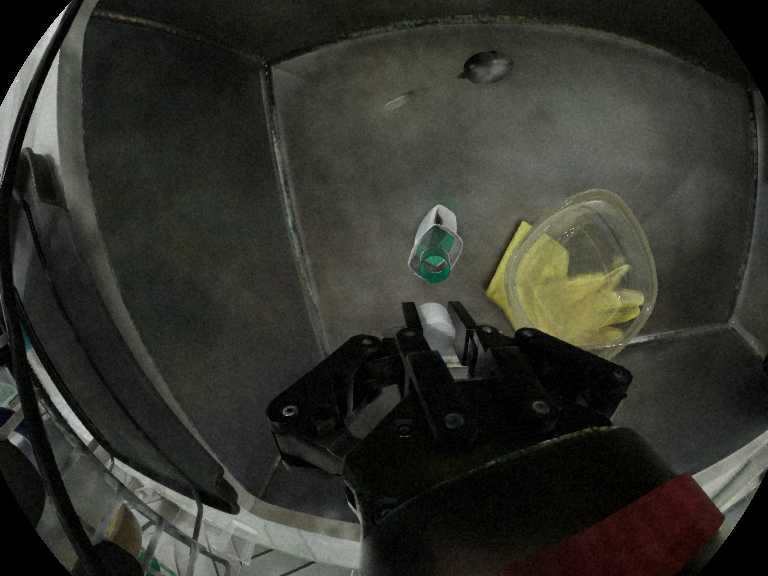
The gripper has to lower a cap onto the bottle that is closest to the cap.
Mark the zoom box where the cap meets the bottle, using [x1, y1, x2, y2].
[380, 230, 500, 350]
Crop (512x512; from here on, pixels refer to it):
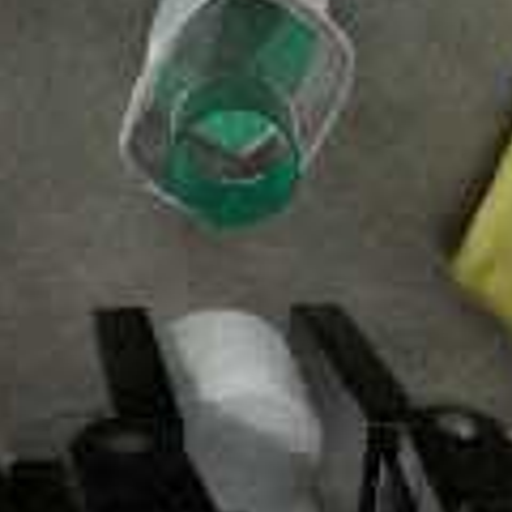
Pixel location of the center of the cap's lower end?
(211,381)
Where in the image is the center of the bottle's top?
(233,166)
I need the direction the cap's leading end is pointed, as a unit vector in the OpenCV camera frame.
[-0.06, -0.47, 0.88]
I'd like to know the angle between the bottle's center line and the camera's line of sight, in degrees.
20.9
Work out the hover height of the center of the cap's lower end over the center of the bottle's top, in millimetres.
32
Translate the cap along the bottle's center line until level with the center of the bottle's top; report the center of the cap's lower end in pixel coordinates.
(217,279)
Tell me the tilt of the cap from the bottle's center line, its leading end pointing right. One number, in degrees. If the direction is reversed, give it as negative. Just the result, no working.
-12.9
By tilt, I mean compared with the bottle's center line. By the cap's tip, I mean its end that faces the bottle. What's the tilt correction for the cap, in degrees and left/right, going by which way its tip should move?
12.9° right
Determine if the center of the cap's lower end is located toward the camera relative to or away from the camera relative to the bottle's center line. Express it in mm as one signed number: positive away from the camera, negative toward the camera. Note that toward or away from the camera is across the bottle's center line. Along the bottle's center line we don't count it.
19
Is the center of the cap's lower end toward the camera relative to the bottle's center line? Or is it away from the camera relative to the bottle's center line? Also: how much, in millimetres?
19 mm away
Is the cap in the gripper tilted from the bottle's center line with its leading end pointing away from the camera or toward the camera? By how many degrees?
3.6° toward
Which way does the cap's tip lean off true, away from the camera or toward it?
Toward
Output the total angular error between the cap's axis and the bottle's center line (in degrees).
13.4
